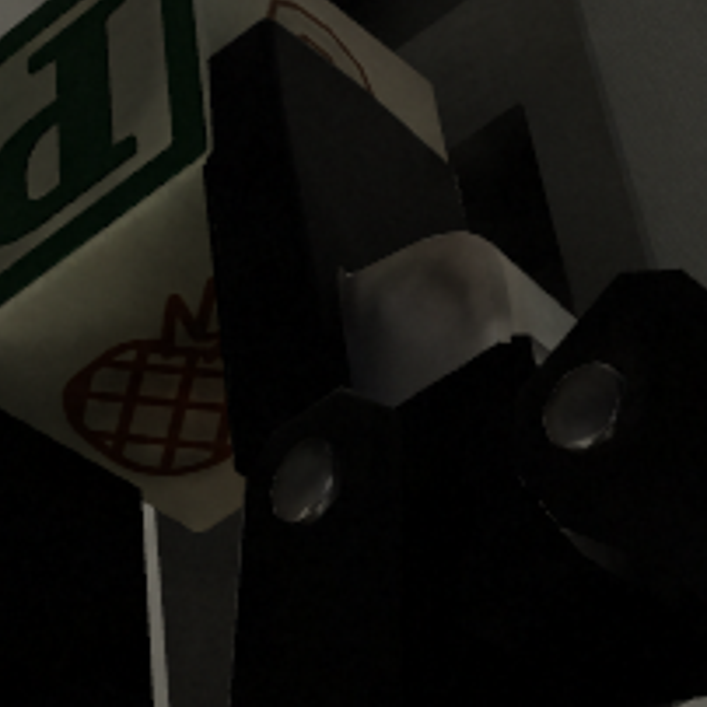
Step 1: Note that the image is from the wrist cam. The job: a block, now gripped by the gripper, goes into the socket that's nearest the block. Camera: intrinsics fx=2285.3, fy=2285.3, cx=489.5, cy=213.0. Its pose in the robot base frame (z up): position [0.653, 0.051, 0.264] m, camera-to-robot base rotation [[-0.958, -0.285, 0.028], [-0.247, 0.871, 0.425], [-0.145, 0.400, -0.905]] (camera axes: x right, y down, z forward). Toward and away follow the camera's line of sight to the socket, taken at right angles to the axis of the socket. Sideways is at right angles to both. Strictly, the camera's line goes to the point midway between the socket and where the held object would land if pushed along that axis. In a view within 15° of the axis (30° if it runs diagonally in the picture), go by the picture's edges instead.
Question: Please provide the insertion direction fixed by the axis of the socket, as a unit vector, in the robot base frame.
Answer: [-0.70, 0.54, -0.46]

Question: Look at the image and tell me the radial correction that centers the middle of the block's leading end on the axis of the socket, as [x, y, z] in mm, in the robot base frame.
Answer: [-2.2, -1.0, 2.2]

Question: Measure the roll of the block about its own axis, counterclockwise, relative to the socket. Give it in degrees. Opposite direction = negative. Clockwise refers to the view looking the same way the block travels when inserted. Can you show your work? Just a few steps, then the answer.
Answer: Across its leading end, its midline runs from (191, 397) to (462, 208)
Matched to the socket, that would run from (191, 398) to (462, 208)
So it's rolled about 0°
=> 0

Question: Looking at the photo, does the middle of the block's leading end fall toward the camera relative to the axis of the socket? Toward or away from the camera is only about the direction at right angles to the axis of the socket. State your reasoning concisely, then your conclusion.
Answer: Leading end at (323, 306), socket at (395, 349)
Gap along the axis ≈ 6.1 mm
Pushed straight in, it lands at (371, 339)
Its miss has a component of 24.9 px away from the camera
Scale that way ≈ 7.66 px/mm
Offset = 24.9 / 7.66 = 3.3 mm
=> no

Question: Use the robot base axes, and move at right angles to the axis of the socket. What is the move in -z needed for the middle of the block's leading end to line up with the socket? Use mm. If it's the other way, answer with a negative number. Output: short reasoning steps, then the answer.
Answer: Move down in the image ≈ -0.5 mm, along [0.31, 0.82, 0.48]
Move away from the camera ≈ -3.3 mm, along [0.64, 0.19, -0.75]
z: -0.5 × 0.48 + -3.3 × -0.75 = 2.2 mm
=> -2.2

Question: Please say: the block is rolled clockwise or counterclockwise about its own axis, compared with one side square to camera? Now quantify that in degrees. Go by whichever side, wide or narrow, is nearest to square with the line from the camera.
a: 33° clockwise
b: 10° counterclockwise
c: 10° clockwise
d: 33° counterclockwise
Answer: a
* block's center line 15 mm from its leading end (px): (192, 217)
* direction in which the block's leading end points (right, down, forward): [0.62, 0.48, 0.62]
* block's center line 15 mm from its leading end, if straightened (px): (194, 216)
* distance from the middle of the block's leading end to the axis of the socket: 3.3 mm
